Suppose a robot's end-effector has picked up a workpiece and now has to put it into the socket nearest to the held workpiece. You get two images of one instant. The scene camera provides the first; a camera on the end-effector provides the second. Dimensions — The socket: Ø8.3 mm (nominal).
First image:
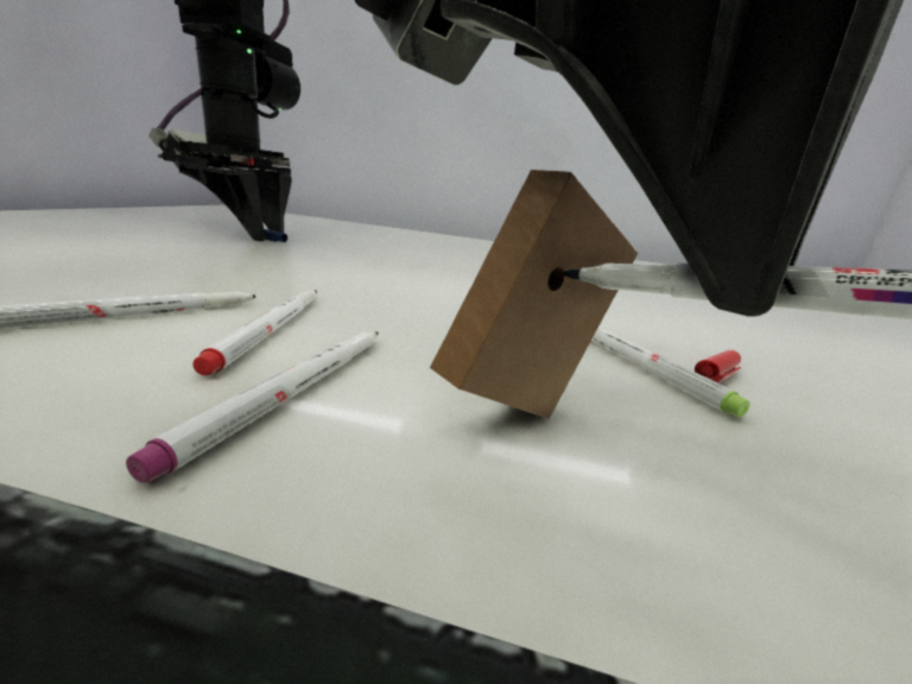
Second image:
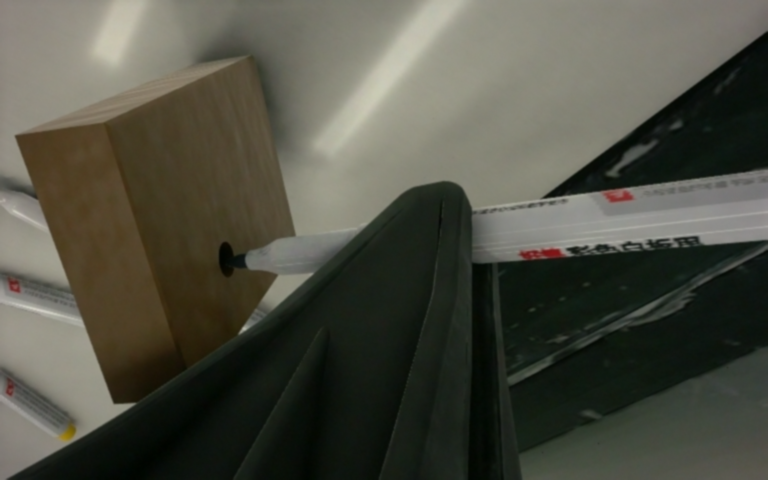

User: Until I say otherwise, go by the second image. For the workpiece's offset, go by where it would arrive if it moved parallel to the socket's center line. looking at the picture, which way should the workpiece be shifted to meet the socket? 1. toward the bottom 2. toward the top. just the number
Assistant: 2
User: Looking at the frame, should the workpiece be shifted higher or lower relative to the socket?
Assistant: Higher
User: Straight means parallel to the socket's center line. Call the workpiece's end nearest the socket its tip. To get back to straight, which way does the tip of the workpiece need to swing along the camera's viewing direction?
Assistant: Toward the camera
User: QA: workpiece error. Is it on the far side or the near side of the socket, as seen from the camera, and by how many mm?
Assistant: Near side, 3 mm
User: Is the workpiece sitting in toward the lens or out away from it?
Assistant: in
